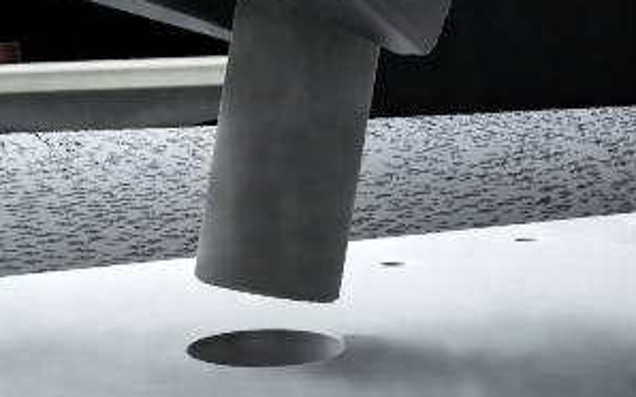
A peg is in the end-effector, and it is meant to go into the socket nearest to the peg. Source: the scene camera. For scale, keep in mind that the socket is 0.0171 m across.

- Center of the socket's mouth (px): x=265, y=346
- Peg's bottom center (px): x=265, y=290
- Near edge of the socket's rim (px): x=266, y=366
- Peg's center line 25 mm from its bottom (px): x=301, y=64
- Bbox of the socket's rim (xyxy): [187, 328, 344, 366]
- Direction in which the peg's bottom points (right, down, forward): [-0.15, 0.99, 0.04]
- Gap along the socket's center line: 6.2 mm
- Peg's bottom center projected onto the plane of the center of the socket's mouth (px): x=267, y=345

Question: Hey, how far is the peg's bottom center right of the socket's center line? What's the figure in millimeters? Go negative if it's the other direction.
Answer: +0.2

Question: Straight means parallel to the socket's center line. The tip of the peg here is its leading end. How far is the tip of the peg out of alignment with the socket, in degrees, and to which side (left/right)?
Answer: 11 degrees, left

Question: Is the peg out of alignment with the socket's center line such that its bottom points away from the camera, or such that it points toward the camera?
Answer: Toward

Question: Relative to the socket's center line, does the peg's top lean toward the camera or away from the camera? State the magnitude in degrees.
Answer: Away, 6 deg

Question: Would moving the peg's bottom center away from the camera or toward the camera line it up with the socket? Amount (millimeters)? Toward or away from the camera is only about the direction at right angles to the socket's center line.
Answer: Toward, 0.5 mm
